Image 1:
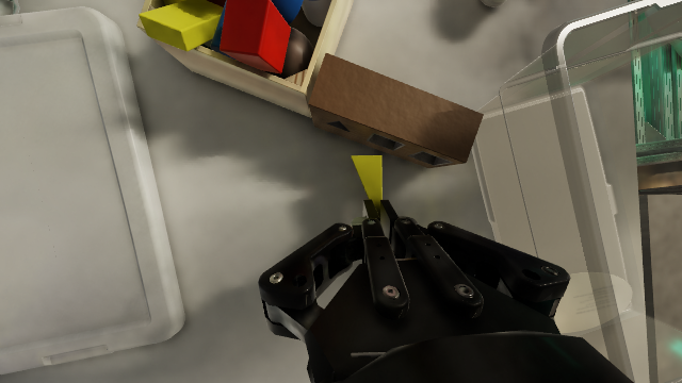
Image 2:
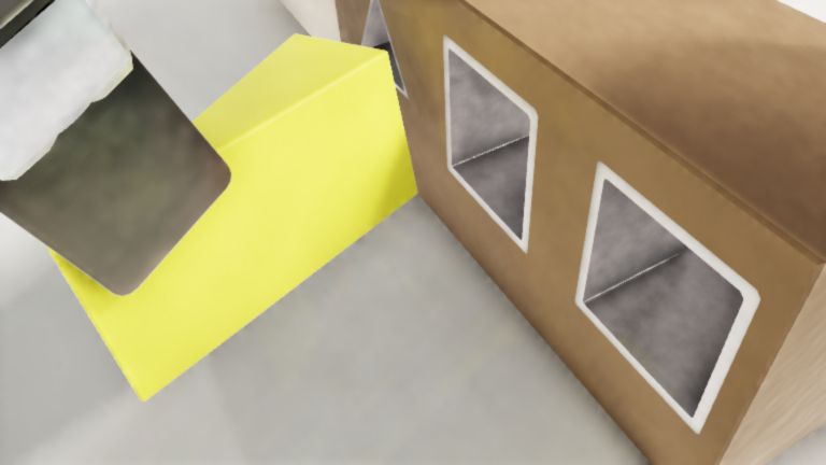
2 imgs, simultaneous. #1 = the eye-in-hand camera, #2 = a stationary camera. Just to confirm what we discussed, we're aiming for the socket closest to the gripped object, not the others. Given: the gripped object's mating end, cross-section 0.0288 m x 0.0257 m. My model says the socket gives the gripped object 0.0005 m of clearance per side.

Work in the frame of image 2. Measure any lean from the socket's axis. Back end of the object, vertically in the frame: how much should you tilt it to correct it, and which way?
10°, up

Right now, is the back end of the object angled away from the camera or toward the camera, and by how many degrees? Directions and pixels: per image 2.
Toward the camera, 16 degrees

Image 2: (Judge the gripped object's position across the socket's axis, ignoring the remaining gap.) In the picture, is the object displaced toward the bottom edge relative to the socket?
No

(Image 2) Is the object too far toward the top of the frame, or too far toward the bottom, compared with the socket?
Too far toward the top

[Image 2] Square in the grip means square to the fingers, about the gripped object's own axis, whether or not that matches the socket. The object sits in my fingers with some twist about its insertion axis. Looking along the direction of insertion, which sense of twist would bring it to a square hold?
Clockwise

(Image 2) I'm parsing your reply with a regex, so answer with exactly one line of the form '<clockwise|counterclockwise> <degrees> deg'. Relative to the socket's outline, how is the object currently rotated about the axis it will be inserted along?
counterclockwise 12 deg

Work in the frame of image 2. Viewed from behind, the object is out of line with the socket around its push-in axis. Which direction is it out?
Counterclockwise

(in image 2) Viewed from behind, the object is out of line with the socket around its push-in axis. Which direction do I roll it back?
Clockwise

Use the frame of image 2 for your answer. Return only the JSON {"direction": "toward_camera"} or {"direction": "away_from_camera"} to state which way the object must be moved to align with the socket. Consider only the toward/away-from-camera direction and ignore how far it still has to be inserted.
{"direction": "toward_camera"}

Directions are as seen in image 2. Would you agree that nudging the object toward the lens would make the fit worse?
No
